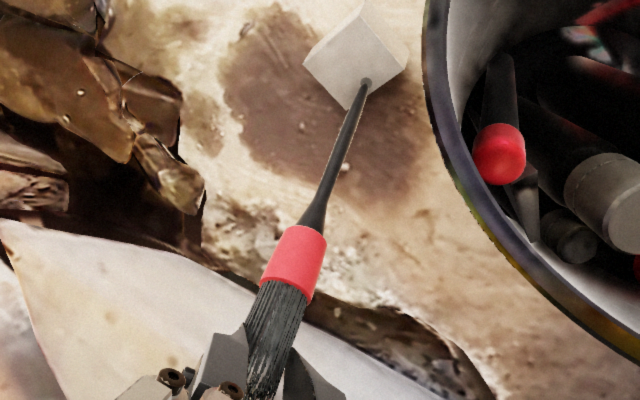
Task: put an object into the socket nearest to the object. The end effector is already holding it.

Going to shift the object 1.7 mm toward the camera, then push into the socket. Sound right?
No. Tilt the object's tail end 4° toward the camera, pivoting on its leading end. Then make that move, and guide it straight in.
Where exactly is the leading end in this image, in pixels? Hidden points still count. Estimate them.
(365, 85)
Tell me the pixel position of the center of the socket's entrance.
(366, 83)
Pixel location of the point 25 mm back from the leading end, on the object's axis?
(356, 109)
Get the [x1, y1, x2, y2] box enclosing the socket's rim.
[360, 77, 372, 88]
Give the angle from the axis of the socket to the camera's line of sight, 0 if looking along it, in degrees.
30°
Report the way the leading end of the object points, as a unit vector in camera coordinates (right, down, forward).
[0.28, -0.72, 0.63]
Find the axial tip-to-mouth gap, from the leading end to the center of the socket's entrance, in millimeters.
0.2 mm
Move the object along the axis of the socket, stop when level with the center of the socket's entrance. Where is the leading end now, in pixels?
(365, 85)
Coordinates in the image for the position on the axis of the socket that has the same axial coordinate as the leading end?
(366, 83)
